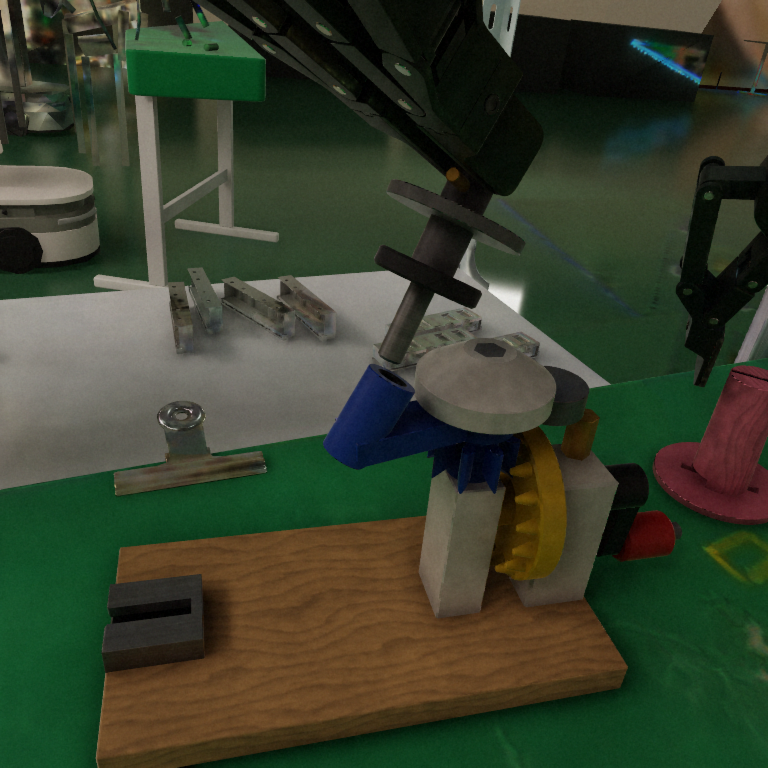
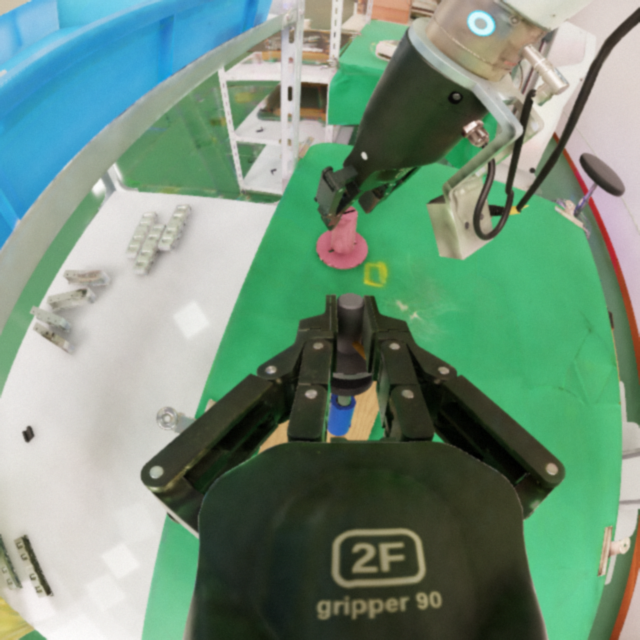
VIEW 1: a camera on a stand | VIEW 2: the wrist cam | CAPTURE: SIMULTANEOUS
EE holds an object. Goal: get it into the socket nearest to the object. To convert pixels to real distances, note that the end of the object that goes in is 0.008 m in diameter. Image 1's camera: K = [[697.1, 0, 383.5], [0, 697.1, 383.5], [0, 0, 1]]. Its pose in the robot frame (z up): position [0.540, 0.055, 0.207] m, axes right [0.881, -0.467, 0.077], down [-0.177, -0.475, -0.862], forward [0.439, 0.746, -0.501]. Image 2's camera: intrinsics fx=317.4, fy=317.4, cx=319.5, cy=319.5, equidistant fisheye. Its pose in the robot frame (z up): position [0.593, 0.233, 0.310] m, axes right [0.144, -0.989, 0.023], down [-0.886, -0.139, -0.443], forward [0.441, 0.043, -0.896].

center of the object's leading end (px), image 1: (388, 359)
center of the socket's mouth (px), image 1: (392, 378)
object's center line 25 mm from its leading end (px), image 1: (423, 285)
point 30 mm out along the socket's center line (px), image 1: (440, 295)
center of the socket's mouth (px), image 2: (343, 400)
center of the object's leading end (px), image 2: (344, 401)
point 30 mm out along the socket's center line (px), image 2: (350, 369)
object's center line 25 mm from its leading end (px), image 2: (346, 375)
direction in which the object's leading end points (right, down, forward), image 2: [0.01, 0.81, 0.59]
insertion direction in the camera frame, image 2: [-0.09, 0.81, 0.58]
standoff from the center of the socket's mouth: 5.1 mm
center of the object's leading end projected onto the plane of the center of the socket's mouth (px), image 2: (343, 406)
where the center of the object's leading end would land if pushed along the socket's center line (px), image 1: (380, 373)

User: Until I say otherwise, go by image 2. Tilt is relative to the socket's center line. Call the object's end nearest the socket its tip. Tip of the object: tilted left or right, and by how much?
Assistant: Right by 5°

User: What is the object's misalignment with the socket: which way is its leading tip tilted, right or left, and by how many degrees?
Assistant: Right, 5 degrees

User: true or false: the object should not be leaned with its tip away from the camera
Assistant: true

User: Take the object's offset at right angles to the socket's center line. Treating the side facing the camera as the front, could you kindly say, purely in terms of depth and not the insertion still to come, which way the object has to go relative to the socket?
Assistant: Toward the back

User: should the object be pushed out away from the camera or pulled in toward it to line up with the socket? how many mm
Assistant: pushed out away from the camera, 5.0 mm

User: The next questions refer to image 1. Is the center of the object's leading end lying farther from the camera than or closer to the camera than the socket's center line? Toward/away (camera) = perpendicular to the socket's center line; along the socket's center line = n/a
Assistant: closer
